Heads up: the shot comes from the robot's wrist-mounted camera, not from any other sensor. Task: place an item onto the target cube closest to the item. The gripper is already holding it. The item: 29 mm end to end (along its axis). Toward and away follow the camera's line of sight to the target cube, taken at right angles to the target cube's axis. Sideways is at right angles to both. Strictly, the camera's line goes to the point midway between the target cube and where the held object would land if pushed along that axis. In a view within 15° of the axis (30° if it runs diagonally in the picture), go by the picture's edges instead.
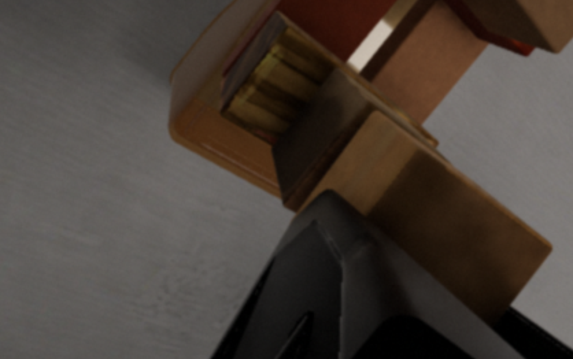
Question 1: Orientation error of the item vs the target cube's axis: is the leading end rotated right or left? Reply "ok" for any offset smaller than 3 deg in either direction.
ok
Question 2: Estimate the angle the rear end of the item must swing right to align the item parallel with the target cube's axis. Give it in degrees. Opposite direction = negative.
1
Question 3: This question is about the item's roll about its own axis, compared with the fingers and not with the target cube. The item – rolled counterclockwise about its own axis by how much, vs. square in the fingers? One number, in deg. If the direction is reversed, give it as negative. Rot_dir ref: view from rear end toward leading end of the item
-1
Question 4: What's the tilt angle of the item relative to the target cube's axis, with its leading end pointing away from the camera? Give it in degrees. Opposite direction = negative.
12
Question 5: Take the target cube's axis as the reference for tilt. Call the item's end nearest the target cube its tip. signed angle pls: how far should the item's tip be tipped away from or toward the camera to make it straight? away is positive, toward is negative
-12°
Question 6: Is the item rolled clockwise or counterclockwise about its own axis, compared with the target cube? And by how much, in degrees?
1 deg counterclockwise
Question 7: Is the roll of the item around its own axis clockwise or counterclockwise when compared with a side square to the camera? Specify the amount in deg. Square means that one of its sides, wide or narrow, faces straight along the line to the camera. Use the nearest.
24 deg counterclockwise
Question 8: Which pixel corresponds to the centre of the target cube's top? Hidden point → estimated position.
(374, 186)
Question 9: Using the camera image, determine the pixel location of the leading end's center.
(386, 202)
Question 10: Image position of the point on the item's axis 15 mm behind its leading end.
(405, 235)
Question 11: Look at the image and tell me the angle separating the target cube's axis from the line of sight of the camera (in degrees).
36
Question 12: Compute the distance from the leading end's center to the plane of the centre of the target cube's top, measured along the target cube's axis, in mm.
6
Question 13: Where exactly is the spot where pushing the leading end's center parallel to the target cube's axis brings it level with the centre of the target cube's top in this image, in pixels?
(376, 187)
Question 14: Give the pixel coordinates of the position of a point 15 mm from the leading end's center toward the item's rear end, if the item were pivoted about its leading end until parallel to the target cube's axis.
(414, 246)
